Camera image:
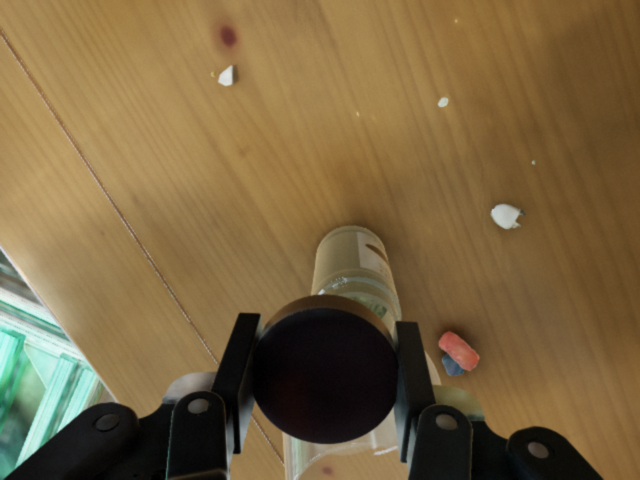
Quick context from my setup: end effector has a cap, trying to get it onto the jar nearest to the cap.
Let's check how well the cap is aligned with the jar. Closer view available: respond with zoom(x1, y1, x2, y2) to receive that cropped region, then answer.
zoom(170, 150, 500, 480)
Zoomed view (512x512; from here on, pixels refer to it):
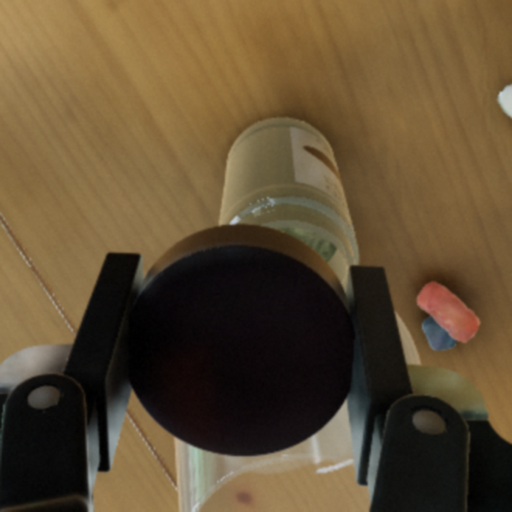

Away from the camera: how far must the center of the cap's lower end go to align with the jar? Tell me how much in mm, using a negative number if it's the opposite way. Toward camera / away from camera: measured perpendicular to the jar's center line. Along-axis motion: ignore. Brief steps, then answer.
Leading end at [241, 325], jar at [287, 284]
Gap along the axis ≈ 45.2 mm
Pushed straight on, it lands at [247, 225]
Its miss has a component of 58.5 px toward the camera
Scale that way ≈ 3.31 px/mm
Offset = 58.5 / 3.31 = 17.7 mm
Answer: 17.7

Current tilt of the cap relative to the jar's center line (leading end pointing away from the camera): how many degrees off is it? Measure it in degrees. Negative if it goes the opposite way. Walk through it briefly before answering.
If it were straight, the cap would be seen about 34° from end-on
It's seen about 29° from end-on
Its tail end leans 34 - 29 = 5° toward the camera, so its leading end points away from the camera
Answer: 5

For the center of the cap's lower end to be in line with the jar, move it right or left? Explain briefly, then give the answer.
Leading end at [241, 325], jar at [287, 284]
Gap along the axis ≈ 45.2 mm
Pushed straight on, it lands at [247, 225]
Its miss has a component of 39.8 px left
Scale that way ≈ 3.74 px/mm
Offset = 39.8 / 3.74 = 10.6 mm
Answer: right
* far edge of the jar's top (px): [287, 344]
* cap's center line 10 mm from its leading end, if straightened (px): [240, 355]
